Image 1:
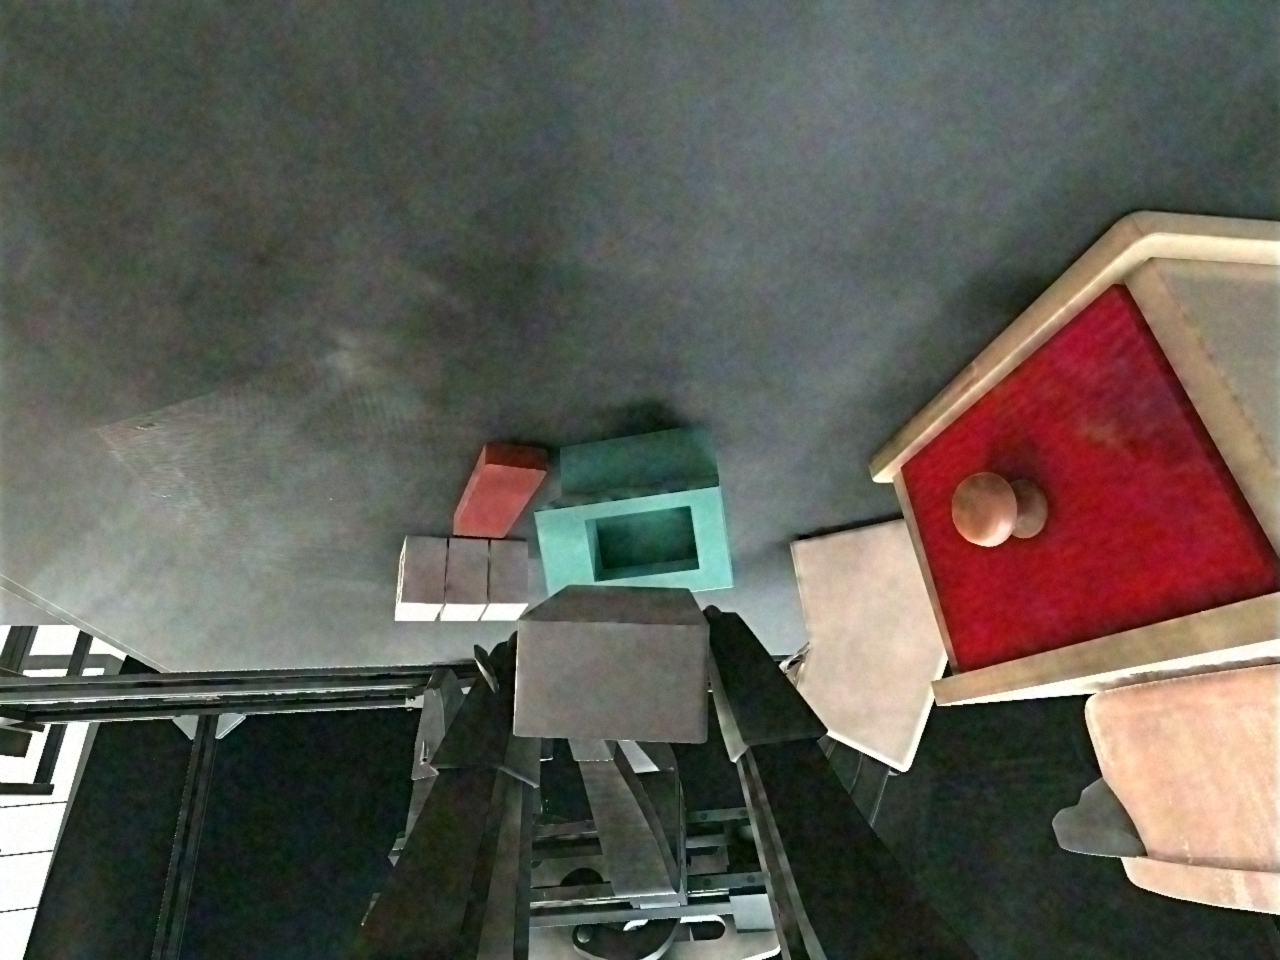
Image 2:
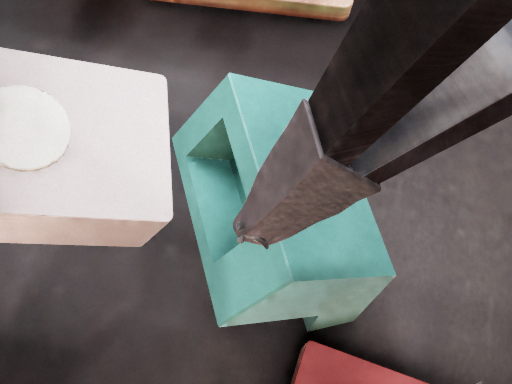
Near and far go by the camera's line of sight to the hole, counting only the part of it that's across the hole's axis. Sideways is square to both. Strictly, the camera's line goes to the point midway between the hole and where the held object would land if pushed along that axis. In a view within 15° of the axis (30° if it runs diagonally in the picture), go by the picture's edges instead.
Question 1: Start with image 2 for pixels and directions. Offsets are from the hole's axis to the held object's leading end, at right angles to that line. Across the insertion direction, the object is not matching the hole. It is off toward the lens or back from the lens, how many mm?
Toward the lens, 16 mm.
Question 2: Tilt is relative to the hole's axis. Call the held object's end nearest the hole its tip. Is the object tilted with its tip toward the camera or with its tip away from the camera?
It's tilted 12° with its tip toward the camera.
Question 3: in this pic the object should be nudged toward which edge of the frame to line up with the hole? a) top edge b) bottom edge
b
